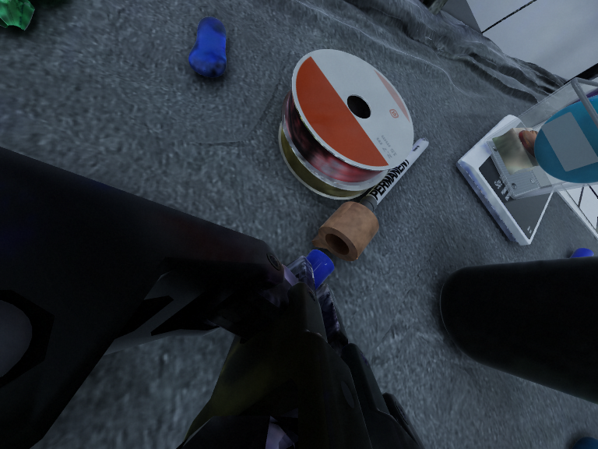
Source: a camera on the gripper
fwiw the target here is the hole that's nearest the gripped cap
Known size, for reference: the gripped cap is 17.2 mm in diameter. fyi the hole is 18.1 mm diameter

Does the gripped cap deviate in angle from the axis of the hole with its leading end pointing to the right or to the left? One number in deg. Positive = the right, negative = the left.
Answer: 1
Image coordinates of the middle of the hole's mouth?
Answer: [336, 244]
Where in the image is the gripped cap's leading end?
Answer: [323, 259]
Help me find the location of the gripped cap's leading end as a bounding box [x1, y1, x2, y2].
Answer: [312, 248, 335, 269]
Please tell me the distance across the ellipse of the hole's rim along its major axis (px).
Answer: 29 px
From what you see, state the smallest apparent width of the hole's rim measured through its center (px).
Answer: 13 px
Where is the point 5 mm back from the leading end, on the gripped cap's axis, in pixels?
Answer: [318, 265]
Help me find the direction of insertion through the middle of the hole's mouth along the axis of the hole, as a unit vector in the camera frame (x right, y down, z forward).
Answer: [0.65, -0.63, 0.42]
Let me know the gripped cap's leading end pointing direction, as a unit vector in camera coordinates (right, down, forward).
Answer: [0.66, -0.62, 0.42]
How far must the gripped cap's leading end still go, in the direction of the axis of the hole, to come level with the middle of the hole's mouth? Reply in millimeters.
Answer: 14.5 mm
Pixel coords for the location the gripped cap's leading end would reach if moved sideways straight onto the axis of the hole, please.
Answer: [323, 260]
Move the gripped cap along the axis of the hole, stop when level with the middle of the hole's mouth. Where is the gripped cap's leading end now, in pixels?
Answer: [337, 243]
